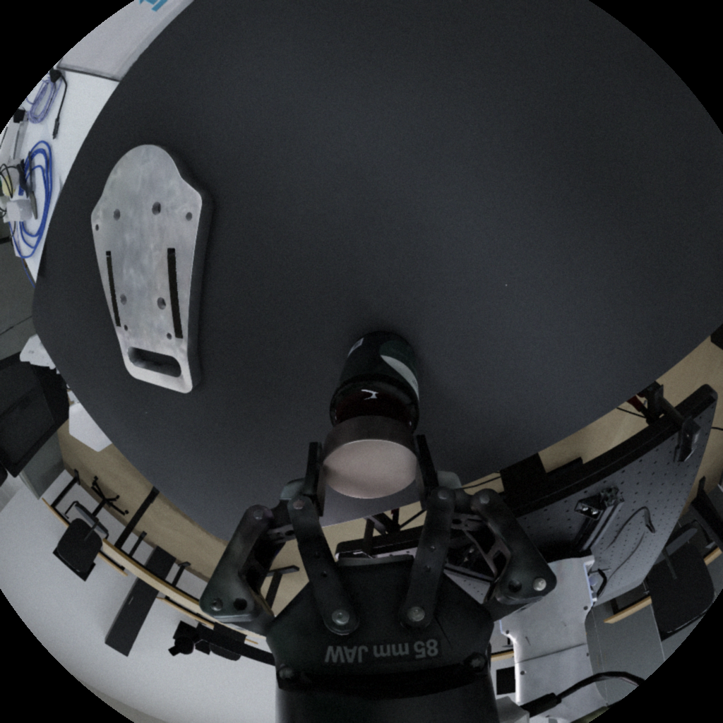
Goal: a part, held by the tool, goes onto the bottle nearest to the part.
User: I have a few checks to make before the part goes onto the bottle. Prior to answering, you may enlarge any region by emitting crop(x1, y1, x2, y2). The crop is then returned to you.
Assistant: crop(270, 360, 410, 500)
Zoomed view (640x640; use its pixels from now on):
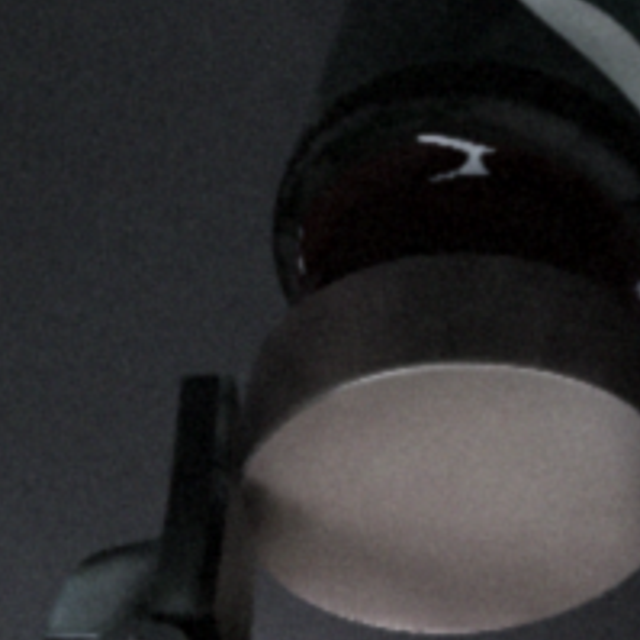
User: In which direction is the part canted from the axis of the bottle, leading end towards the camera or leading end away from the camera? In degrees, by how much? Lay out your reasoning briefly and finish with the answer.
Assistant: If it were straight, the part would be seen about 45° from end-on
It's seen about 48° from end-on
Its rear end leans 48 - 45 = 3° away from the camera, so its leading end points towards the camera
Answer: towards, 3°
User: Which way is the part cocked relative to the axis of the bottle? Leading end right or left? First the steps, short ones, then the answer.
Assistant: Leading end at [453, 406]
10 mm back along its center line: [456, 465]
If it were straight, that would be at [444, 462]
The difference has a component of 12.9 px right
At about 8.02 px/mm, that's 12.9 / 8.02 = 1.6 mm
Its rear end leans asin(1.6 / 10) = 9° that way, so its leading end points left
Answer: left
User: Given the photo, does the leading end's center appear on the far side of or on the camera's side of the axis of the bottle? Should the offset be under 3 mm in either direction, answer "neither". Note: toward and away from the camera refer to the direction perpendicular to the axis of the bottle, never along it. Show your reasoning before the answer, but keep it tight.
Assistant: Leading end at [453, 406], bottle at [454, 381]
Gap along the axis ≈ 8.7 mm
Pushed straight on, it lands at [460, 362]
Its miss has a component of 20.2 px towards the camera
Scale that way ≈ 5.31 px/mm
Offset = 20.2 / 5.31 = 3.8 mm
Answer: camera's side
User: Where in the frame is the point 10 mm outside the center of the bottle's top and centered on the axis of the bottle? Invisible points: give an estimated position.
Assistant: [445, 433]
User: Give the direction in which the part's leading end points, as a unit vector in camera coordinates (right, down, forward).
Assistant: [-0.02, -0.52, 0.85]
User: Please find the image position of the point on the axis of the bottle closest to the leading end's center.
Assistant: [447, 426]
